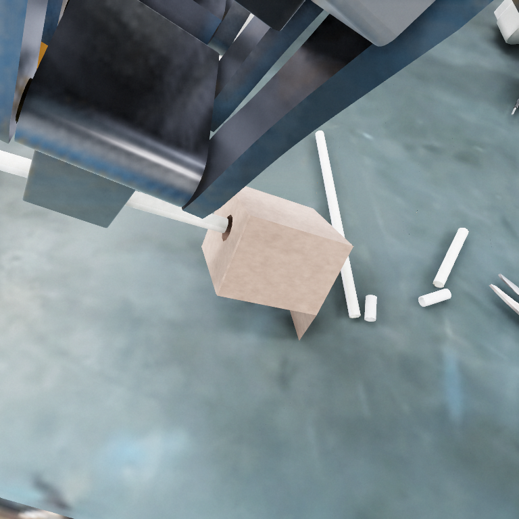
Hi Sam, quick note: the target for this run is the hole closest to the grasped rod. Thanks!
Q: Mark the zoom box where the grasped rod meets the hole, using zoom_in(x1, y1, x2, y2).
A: zoom_in(160, 170, 270, 280)
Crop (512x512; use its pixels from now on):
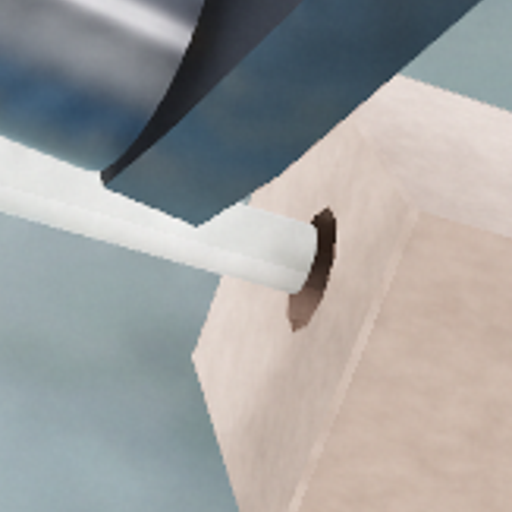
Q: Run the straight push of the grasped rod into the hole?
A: Yes. It's lined up and straight, so slide it straight in.
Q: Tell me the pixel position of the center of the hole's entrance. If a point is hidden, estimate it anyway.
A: (311, 269)
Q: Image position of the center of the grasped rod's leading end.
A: (302, 259)
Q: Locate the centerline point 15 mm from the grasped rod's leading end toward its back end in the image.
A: (108, 202)
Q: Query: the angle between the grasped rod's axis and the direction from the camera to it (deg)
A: 73
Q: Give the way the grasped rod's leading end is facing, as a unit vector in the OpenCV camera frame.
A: [0.89, 0.24, 0.39]
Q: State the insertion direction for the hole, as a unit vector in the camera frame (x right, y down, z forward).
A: [0.89, 0.22, 0.40]
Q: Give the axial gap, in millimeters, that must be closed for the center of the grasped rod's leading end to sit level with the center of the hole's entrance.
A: 0.8 mm
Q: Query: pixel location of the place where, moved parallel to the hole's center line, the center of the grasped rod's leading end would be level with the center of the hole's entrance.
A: (312, 262)
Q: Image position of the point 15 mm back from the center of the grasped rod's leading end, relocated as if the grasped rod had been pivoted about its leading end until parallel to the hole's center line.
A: (108, 205)
